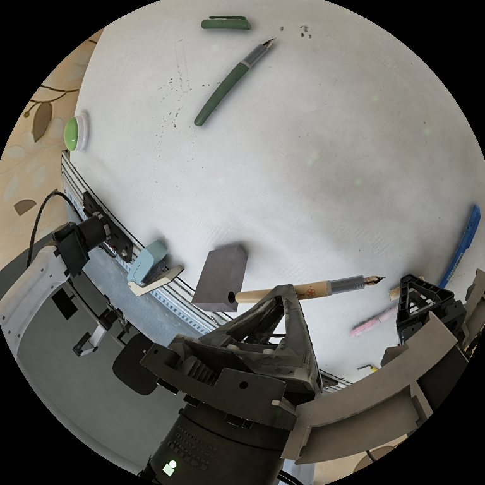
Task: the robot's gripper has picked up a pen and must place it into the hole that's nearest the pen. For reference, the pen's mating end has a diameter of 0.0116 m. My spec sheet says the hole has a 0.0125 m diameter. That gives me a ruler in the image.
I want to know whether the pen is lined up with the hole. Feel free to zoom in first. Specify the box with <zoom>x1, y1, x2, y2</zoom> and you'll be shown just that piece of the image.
<zoom>190, 240, 290, 340</zoom>
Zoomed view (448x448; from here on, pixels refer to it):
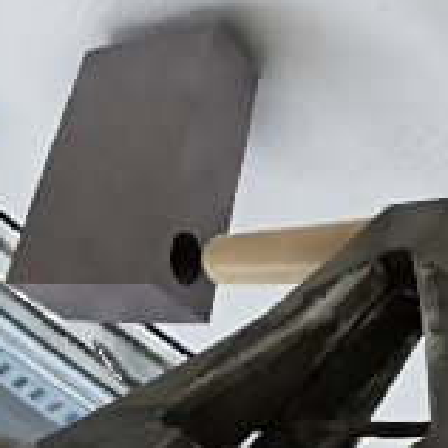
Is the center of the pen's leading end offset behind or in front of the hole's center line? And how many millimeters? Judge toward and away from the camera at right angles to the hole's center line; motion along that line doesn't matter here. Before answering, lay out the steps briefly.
Leading end at (208, 260), hole at (186, 258)
Gap along the axis ≈ 11.6 mm
Pushed straight in, it lands at (163, 262)
Its miss has a component of 23.4 px toward the viewer
Scale that way ≈ 2.67 px/mm
Offset = 23.4 / 2.67 = 8.8 mm
So: in front, 8.8 mm
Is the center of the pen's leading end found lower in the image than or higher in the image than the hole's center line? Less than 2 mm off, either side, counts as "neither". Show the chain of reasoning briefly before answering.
Leading end at (208, 260), hole at (186, 258)
Gap along the axis ≈ 11.6 mm
Pushed straight in, it lands at (163, 262)
Its miss has a component of 3.1 px toward the bottom of the picture
Scale that way ≈ 4.53 px/mm
Offset = 3.1 / 4.53 = 0.7 mm
So: neither
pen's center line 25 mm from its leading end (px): (318, 253)
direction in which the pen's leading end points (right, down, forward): [-0.85, 0.21, 0.48]
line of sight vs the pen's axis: 56 degrees
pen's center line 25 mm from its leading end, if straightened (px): (319, 253)
